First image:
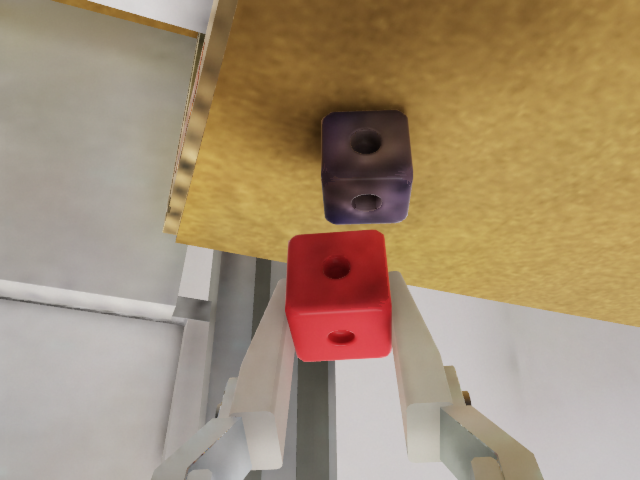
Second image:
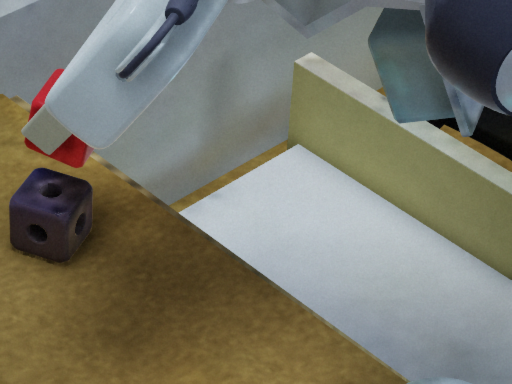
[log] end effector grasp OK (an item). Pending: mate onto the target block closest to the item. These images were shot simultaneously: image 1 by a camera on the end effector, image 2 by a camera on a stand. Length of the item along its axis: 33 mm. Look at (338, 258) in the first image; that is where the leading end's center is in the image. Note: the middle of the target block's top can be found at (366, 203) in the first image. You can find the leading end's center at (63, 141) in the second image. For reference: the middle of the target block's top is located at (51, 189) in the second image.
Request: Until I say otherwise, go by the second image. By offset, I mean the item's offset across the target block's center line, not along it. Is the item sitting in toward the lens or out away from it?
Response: out
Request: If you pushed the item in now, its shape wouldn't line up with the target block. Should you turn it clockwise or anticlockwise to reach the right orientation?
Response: Turn it clockwise.
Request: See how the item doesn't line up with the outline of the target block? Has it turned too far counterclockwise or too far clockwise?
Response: counterclockwise
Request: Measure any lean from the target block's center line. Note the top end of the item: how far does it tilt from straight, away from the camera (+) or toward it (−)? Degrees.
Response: -5.5°
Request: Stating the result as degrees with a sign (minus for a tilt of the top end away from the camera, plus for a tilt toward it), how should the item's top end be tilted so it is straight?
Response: -5.5°
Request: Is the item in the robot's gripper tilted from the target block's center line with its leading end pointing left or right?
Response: left
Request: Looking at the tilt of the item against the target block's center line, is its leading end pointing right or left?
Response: left
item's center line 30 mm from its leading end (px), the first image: (341, 329)
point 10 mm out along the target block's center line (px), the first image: (368, 225)
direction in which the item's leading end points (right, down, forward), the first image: [0.00, -0.76, 0.65]
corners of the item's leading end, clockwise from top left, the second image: (48, 111), (104, 135), (79, 172), (22, 147)
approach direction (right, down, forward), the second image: [-0.06, 0.77, 0.63]
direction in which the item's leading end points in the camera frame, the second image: [-0.22, 0.70, 0.68]
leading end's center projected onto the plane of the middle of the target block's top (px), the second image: (63, 178)
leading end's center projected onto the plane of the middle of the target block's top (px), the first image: (337, 202)
